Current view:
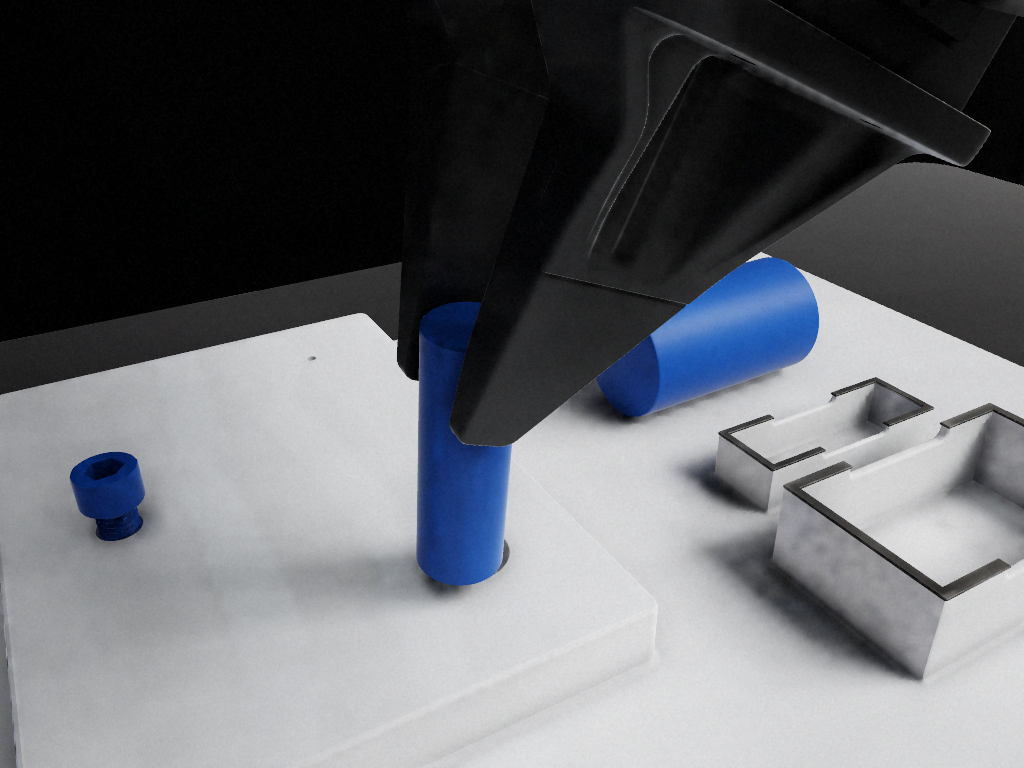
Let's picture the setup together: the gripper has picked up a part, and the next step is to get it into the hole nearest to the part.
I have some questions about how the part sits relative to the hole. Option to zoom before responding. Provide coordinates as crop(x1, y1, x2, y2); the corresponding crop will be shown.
crop(230, 308, 690, 768)
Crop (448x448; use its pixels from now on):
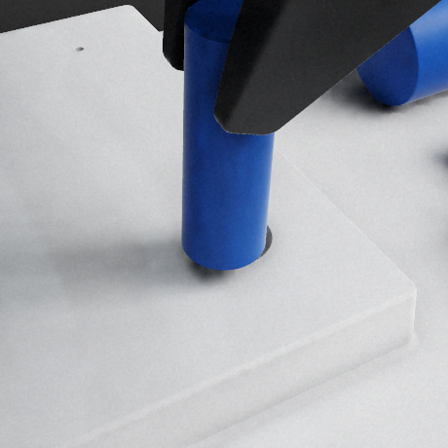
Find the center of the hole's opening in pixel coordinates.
(230, 237)
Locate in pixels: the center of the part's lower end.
(223, 241)
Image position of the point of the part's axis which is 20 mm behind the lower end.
(227, 159)
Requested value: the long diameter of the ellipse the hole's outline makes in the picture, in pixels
83
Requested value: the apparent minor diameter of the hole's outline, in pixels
53
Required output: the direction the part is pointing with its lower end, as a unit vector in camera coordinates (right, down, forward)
[-0.07, 0.84, 0.54]
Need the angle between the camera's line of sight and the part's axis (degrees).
46
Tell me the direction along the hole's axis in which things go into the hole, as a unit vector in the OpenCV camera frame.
[0.01, 0.87, 0.49]
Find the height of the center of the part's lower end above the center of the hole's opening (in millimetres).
5.4
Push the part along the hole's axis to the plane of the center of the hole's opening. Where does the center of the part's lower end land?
(224, 263)
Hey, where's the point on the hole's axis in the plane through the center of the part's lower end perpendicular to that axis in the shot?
(229, 216)
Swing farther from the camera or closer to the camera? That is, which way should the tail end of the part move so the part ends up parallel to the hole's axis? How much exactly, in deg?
4° farther
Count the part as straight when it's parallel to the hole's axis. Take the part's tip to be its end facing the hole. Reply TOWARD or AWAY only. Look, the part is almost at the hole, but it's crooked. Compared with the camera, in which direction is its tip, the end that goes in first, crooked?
AWAY
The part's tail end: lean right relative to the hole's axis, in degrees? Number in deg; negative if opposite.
4
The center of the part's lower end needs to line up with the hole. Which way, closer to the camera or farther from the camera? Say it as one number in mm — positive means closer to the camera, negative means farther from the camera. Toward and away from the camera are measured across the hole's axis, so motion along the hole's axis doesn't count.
-7.5
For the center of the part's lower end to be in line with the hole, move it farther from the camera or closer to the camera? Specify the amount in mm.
7.5 mm farther
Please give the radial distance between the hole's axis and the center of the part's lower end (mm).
7.7
